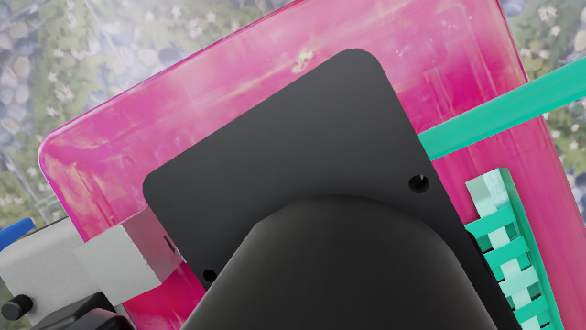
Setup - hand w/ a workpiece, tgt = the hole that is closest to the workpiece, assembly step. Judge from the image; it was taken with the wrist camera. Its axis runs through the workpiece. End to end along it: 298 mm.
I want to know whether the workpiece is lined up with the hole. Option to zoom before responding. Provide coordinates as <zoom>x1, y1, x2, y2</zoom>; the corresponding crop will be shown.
<zoom>130, 200, 230, 300</zoom>
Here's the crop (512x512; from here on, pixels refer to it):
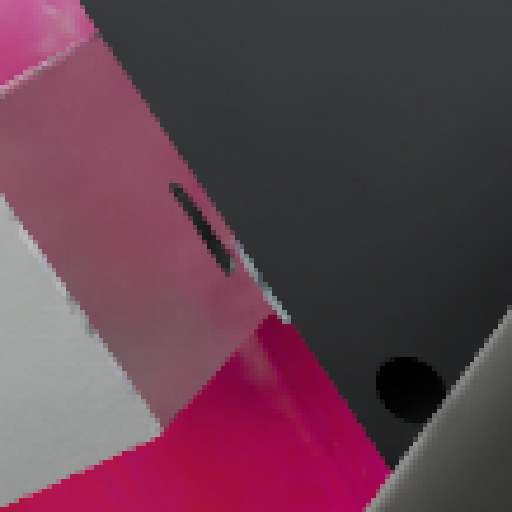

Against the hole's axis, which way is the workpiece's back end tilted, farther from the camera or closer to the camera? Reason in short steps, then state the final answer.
Leading end at (256, 282)
10 mm back along its center line: (300, 262)
If it were straight, that would be at (307, 257)
The difference has a component of 8.0 px closer to the camera
At about 4.61 px/mm, that's 8.0 / 4.61 = 1.7 mm
Its back end leans asin(1.7 / 10) = 10° that way, so its leading end points farther from the camera
Answer: Closer

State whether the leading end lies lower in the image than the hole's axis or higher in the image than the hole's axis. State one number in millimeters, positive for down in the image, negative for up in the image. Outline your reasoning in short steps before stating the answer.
Leading end at (256, 282), hole at (202, 228)
Gap along the axis ≈ 7.0 mm
Pushed straight in, it lands at (221, 299)
Its miss has a component of 72.1 px down in the image
Scale that way ≈ 6.58 px/mm
Offset = 72.1 / 6.58 = 11.0 mm
Answer: 11.0

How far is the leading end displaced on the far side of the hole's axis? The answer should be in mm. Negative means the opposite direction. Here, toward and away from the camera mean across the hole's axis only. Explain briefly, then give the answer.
Leading end at (256, 282), hole at (202, 228)
Gap along the axis ≈ 7.0 mm
Pushed straight in, it lands at (221, 299)
Its miss has a component of 11.1 px closer to the camera
Scale that way ≈ 4.83 px/mm
Offset = 11.1 / 4.83 = 2.3 mm
Answer: -2.3

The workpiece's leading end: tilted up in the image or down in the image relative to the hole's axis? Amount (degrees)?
1° up

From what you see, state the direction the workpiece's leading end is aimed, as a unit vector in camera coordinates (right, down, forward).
[-0.81, 0.41, 0.42]
